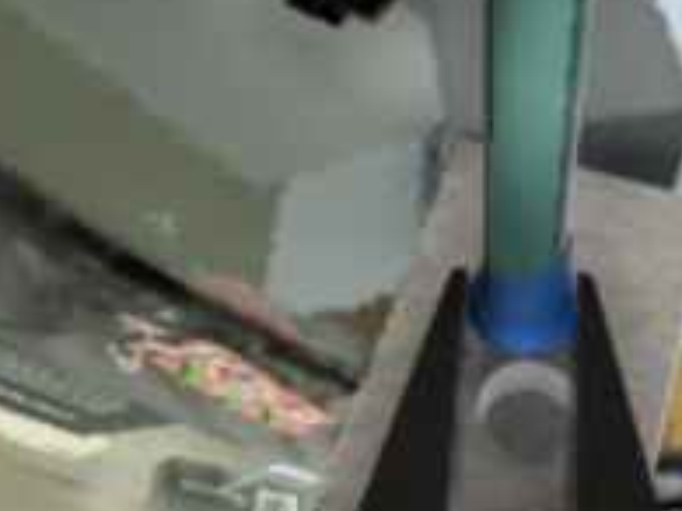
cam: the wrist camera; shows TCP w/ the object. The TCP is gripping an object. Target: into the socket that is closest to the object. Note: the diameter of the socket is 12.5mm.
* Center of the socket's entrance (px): (528,408)
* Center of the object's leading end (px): (522,312)
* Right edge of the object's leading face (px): (578,318)
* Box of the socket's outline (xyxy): [477, 360, 578, 457]
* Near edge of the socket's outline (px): (523,457)
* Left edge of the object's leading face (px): (467,307)
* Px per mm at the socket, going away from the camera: 7.8
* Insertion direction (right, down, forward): [-0.03, 0.47, 0.88]
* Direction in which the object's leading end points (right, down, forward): [-0.03, 0.67, 0.74]
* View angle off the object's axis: 38 degrees
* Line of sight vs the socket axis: 18 degrees
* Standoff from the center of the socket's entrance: 18.4 mm
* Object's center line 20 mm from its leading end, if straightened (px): (531,213)
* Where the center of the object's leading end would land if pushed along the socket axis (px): (517,373)
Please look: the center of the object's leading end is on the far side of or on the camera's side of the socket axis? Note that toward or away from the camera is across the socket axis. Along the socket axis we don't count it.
Far side
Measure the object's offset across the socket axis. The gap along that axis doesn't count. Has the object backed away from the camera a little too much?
Yes
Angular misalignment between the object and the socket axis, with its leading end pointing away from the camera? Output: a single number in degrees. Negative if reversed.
-14
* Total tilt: 14 degrees
